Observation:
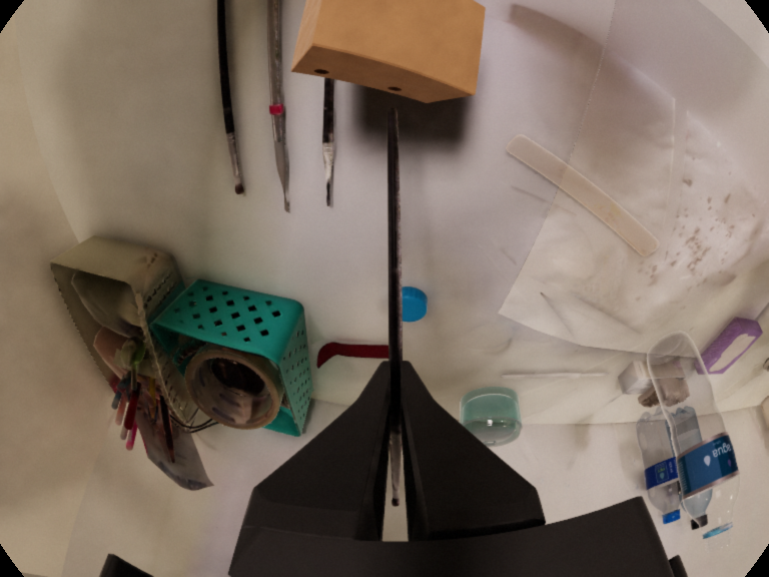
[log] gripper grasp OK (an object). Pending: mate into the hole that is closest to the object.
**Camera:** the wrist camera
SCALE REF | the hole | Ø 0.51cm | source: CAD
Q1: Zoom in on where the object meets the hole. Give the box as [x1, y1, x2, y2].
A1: [340, 50, 460, 170]
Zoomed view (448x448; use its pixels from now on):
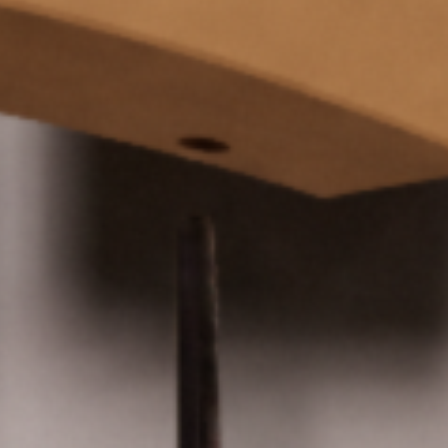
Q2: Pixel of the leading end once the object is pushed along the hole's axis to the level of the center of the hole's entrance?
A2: (204, 150)
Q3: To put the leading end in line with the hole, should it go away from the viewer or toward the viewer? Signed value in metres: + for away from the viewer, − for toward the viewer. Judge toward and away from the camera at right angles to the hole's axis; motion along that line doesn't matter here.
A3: -0.0022
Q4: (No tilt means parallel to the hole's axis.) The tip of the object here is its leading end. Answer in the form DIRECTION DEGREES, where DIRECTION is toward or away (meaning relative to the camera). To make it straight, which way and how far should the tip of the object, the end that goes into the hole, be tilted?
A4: toward 14.2
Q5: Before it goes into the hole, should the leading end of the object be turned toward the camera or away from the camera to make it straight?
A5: toward
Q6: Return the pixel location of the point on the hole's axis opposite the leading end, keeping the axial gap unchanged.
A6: (192, 211)
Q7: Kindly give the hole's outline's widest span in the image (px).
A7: 53 px
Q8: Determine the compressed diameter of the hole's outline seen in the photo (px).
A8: 13 px
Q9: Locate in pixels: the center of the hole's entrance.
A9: (203, 144)
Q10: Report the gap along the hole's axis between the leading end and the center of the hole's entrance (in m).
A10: 0.0073 m
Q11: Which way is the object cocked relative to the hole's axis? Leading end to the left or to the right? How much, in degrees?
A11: left, 8.6°
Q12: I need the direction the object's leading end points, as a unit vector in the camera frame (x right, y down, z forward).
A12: [-0.01, -0.99, -0.10]
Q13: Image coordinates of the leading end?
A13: (194, 216)
